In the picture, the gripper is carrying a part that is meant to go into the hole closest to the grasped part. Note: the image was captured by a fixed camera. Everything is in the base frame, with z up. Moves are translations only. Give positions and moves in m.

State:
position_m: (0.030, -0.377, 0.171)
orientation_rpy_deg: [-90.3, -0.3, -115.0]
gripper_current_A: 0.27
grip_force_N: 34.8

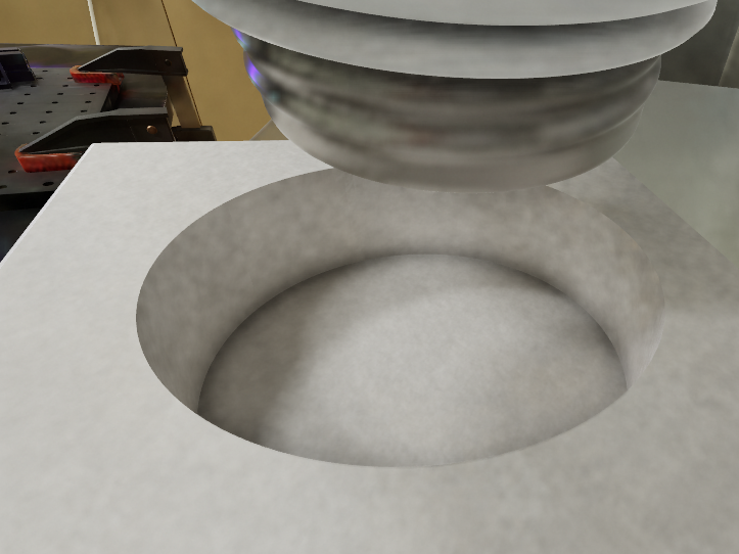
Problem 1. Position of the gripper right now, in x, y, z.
(0.030, -0.377, 0.171)
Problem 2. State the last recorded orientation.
[-90.3, -0.3, -115.0]
